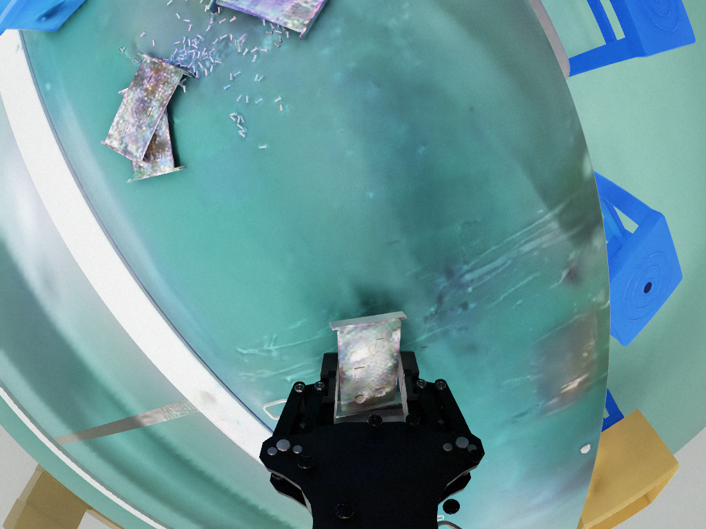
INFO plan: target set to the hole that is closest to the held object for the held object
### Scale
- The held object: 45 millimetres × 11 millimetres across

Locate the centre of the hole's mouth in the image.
[368, 408]
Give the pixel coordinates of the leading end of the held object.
[368, 405]
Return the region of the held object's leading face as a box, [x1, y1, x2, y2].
[330, 392, 405, 418]
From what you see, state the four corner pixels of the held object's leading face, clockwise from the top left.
[330, 406], [398, 392], [405, 403], [334, 418]
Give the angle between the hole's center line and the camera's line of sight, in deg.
40°
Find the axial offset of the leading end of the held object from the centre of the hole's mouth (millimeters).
3 mm
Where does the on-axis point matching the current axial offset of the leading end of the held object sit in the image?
[368, 405]
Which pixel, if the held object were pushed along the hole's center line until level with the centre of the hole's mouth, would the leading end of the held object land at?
[368, 408]
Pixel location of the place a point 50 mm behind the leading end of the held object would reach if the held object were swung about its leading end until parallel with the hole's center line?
[366, 344]
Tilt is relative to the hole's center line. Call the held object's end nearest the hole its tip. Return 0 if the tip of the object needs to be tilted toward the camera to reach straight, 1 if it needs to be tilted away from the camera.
1
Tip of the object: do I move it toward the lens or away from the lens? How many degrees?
Away from the lens, 4°
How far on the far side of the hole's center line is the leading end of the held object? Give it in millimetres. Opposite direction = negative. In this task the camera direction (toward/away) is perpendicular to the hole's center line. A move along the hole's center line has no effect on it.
0
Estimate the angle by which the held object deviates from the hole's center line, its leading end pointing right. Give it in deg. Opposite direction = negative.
-1
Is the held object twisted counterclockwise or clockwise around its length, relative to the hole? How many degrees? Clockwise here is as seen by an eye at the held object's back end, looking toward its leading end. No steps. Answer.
counterclockwise, 15°
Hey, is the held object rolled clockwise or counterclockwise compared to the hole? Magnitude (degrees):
counterclockwise, 15°
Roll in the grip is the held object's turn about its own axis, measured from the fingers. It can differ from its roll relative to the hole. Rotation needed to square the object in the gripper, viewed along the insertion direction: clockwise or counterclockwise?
Clockwise
